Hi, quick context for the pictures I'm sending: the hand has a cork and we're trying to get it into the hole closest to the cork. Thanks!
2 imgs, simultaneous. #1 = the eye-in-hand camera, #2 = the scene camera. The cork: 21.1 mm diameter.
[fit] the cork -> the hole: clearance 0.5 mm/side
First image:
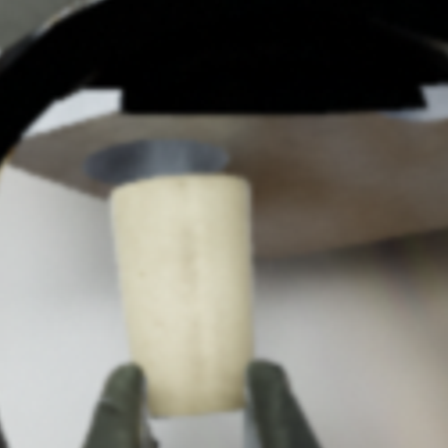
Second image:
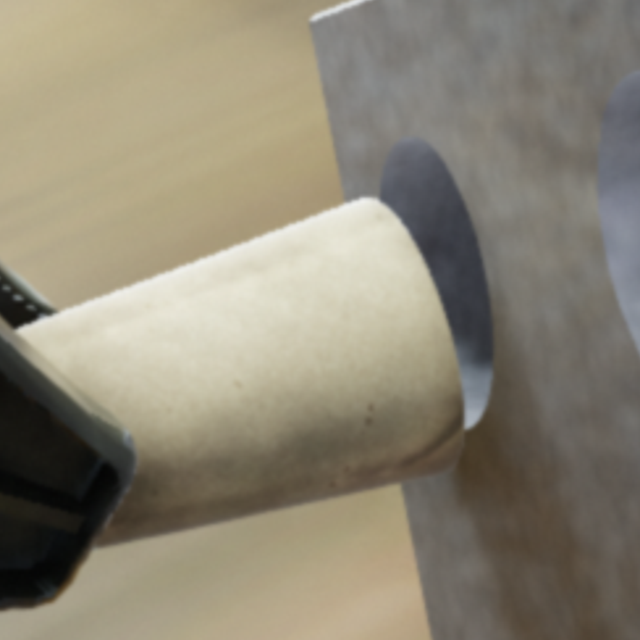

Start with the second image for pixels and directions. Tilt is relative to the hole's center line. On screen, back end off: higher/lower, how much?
Lower, 5°
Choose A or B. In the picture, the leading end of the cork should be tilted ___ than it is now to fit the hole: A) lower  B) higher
A
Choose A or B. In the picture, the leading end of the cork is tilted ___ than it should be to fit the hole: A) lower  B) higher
B
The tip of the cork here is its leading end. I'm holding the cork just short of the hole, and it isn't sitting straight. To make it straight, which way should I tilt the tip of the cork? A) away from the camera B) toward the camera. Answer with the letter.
A
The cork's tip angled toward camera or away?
toward
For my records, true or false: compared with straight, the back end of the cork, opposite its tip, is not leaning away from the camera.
False
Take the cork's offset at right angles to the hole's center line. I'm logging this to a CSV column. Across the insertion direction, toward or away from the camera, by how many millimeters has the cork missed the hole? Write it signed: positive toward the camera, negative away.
2
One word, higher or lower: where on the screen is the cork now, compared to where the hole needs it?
lower
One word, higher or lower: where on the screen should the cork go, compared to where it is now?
higher
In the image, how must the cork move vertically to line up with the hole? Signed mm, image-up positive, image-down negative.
+3 mm
